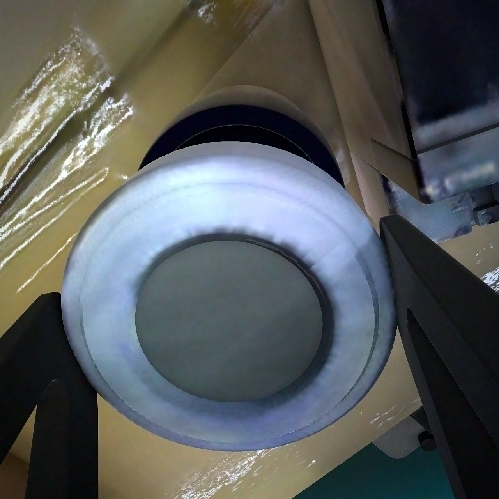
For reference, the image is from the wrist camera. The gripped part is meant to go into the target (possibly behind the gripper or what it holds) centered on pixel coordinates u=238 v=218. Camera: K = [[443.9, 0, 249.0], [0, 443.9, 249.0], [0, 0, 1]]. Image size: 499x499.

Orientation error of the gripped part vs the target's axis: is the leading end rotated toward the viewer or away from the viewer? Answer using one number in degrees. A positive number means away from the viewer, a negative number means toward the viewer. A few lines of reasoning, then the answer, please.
Leading end at (233, 289)
10 mm back along its center line: (230, 315)
If it were straight, that would be at (230, 314)
The difference has a component of 1.1 px away from the viewer
At about 4.78 px/mm, that's 1.1 / 4.78 = 0.2 mm
Its rear end leans asin(0.2 / 10) = 1° that way, so its leading end points toward the viewer
=> -1
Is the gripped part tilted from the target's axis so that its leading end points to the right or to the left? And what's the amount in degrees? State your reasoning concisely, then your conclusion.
Leading end at (233, 289)
10 mm back along its center line: (230, 315)
If it were straight, that would be at (230, 314)
The difference has a component of 0.6 px to the left
At about 5.44 px/mm, that's 0.6 / 5.44 = 0.1 mm
Its rear end leans asin(0.1 / 10) = 1° that way, so its leading end points to the right
=> 1° right
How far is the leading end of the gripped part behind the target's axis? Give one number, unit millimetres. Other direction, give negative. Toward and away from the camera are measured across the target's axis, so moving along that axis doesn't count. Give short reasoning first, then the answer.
Leading end at (233, 289), target at (238, 218)
Gap along the axis ≈ 63.6 mm
Pushed straight in, it lands at (241, 206)
Its miss has a component of 12.6 px toward the viewer
Scale that way ≈ 2.83 px/mm
Offset = 12.6 / 2.83 = 4.5 mm
=> -4.5
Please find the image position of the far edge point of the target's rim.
(230, 299)
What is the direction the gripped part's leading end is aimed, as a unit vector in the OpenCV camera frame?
[0.02, -0.38, 0.92]
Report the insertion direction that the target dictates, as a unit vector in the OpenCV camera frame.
[0.01, -0.36, 0.93]
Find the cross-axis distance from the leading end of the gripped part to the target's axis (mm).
4.5
